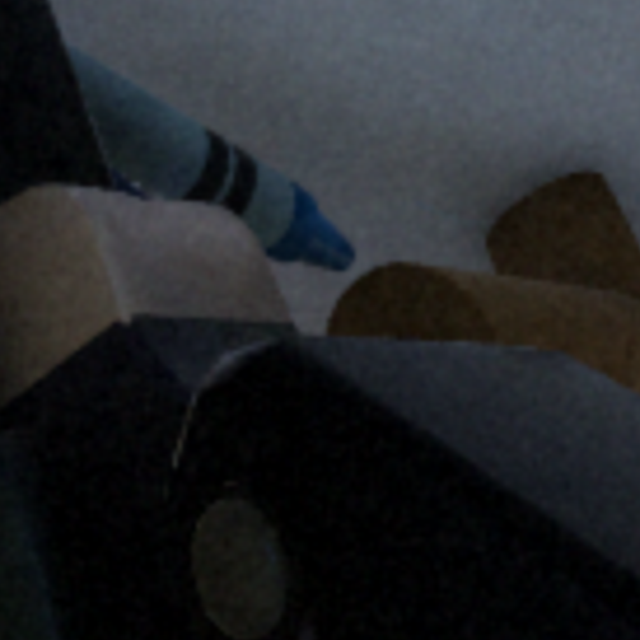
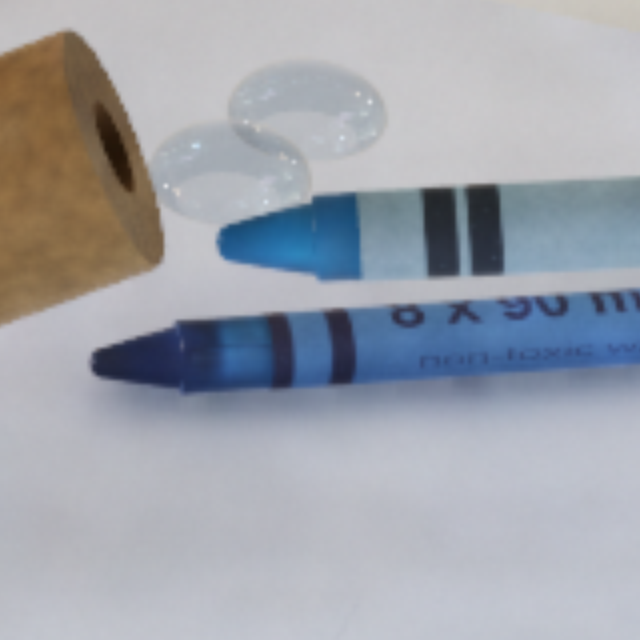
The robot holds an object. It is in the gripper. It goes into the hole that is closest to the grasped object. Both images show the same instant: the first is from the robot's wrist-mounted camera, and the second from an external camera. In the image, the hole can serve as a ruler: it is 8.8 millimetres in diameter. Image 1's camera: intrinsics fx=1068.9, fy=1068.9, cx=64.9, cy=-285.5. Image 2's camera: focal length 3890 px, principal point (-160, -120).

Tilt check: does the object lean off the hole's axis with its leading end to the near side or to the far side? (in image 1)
Near side
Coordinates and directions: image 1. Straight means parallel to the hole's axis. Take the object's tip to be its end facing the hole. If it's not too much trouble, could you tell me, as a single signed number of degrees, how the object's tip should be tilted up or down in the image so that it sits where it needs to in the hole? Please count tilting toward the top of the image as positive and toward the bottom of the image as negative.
+17°
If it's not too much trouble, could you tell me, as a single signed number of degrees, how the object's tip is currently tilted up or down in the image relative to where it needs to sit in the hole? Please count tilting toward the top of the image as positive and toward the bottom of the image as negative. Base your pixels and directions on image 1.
-17°
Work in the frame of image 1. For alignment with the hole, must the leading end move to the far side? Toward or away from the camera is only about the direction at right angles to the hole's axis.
No
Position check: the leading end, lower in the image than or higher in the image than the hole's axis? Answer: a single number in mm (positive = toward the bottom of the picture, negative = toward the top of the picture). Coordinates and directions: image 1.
-11
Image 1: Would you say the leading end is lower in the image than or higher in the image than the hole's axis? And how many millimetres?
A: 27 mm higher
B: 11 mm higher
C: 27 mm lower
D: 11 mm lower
B
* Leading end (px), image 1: (348, 259)
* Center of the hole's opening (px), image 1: (411, 382)
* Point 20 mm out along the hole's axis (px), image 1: (297, 379)
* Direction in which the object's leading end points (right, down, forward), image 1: [0.77, 0.57, 0.30]
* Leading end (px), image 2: (216, 243)
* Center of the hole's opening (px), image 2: (114, 147)
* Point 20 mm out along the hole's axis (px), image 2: (325, 67)
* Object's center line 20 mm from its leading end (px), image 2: (444, 232)
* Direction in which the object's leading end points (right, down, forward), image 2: [-0.99, 0.06, 0.12]
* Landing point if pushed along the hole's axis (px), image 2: (166, 262)
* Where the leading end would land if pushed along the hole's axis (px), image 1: (372, 263)
